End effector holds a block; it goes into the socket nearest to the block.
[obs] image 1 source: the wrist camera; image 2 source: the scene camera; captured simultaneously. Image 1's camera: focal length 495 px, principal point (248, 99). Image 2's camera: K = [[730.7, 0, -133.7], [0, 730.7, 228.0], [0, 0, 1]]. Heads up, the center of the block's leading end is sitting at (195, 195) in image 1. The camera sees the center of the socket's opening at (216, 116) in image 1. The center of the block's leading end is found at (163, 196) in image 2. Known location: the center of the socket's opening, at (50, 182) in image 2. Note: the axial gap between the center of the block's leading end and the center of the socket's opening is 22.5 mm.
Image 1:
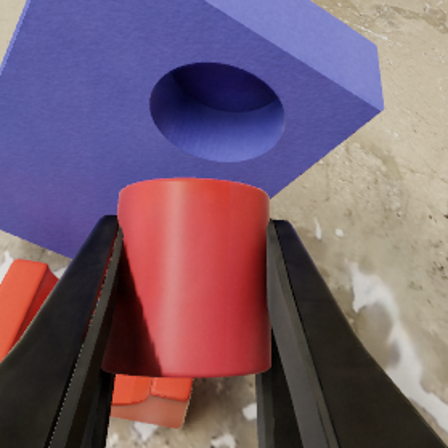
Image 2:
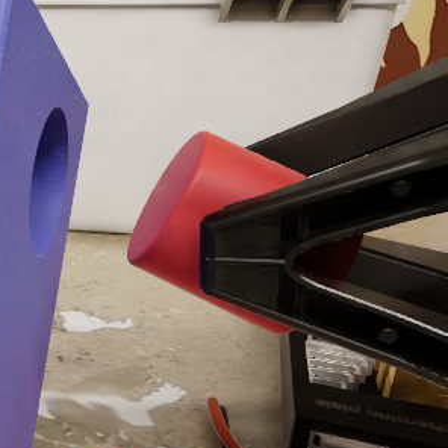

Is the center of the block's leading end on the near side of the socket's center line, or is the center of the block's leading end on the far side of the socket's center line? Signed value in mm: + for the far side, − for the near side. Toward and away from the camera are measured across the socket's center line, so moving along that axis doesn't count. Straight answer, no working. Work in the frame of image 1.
0.3
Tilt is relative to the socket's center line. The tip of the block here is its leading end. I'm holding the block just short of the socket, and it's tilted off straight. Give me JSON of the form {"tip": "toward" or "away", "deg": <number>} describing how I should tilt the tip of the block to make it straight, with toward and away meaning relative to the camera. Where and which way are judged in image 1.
{"tip": "away", "deg": 23.2}
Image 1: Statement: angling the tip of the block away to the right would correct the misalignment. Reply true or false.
true
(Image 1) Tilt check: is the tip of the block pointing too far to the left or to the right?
left
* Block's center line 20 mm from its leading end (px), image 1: (190, 304)
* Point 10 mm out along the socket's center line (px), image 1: (209, 148)
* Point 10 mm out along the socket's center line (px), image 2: (98, 188)
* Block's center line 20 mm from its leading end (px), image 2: (260, 243)
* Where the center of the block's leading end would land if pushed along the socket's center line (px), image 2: (49, 184)
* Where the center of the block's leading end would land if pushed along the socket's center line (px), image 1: (214, 117)
